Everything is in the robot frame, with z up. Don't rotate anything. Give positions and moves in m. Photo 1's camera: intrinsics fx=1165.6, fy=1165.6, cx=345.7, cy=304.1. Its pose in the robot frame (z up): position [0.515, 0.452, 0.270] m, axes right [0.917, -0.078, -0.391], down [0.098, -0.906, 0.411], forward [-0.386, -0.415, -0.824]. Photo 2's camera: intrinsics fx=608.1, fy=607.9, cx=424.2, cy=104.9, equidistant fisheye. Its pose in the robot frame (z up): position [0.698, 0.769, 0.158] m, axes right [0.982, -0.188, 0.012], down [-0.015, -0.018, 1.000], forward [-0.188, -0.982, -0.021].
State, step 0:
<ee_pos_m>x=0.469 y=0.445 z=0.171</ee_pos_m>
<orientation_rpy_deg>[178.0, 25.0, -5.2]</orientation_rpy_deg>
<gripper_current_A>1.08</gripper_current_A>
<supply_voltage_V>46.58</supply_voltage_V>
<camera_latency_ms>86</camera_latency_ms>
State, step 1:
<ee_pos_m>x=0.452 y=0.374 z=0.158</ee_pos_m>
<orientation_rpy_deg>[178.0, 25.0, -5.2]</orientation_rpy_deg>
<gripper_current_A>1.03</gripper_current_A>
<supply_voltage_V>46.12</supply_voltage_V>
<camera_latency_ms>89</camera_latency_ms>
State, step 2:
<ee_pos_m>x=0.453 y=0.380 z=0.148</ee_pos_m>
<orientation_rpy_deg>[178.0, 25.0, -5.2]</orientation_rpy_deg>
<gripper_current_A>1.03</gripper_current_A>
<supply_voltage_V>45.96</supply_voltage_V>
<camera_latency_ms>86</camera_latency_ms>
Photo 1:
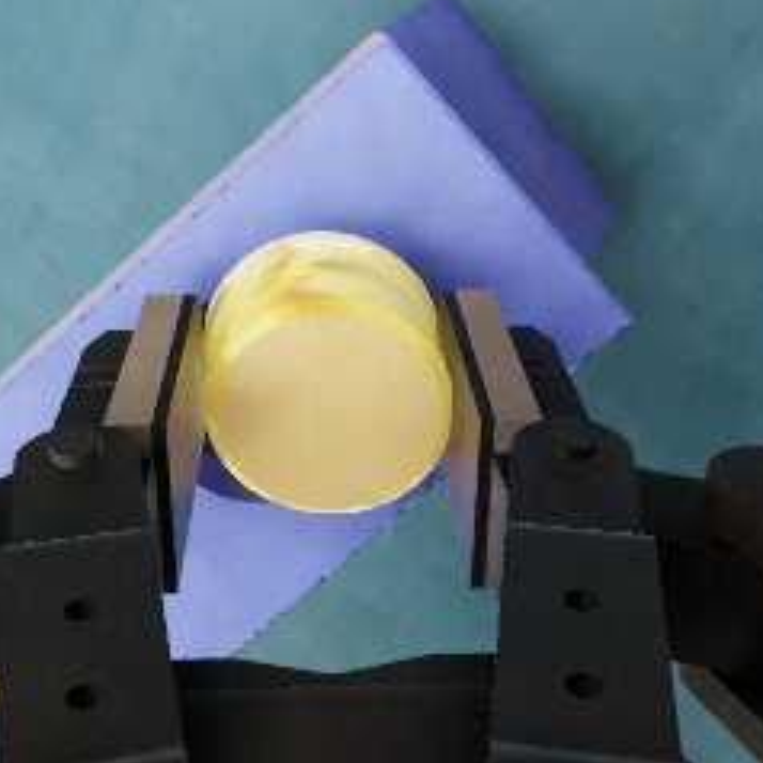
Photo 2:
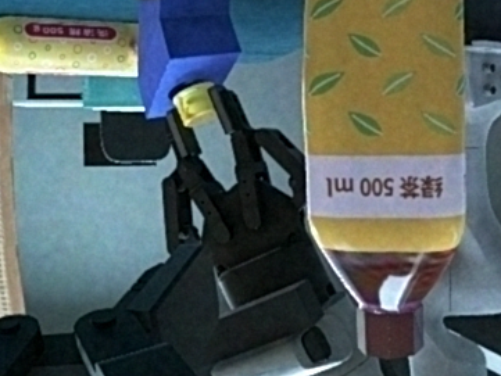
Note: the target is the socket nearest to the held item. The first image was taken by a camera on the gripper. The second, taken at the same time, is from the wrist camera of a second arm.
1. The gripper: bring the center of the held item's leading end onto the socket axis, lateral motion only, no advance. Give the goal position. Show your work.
Now at x=0.453 y=0.380 z=0.148
Move by x=-0.008 y=-0.011 z=0.006
x: 0.453 - 0.008 = 0.445
y: 0.380 - 0.011 = 0.369
z: 0.148 + 0.006 = 0.154
=> x=0.445 y=0.369 z=0.154
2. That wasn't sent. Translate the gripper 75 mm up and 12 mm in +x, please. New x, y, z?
x=0.465 y=0.380 z=0.223
